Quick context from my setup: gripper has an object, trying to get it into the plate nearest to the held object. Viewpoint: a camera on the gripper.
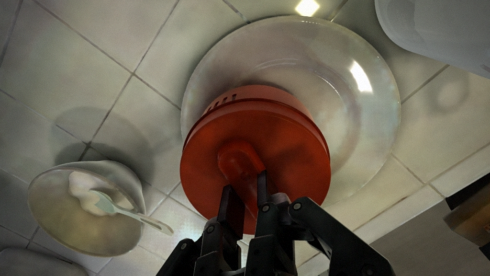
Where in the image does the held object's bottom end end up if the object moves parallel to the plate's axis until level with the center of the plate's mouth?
(256, 141)
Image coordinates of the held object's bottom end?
(256, 144)
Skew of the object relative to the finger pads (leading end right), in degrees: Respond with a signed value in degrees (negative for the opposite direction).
-0.5
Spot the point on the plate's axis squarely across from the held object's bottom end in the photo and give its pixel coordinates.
(285, 139)
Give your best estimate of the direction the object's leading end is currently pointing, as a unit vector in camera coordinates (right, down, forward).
[0.07, -0.46, 0.89]
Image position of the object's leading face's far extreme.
(260, 191)
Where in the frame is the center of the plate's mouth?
(285, 136)
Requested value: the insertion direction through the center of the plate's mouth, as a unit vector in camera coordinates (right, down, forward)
[0.07, -0.46, 0.88]
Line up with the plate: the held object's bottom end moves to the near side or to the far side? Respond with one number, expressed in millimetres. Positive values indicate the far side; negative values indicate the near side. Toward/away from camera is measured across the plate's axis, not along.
-3.8
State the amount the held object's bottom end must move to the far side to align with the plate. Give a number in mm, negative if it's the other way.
-3.8
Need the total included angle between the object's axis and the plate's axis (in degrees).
0.5
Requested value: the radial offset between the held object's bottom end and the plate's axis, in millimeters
29.3
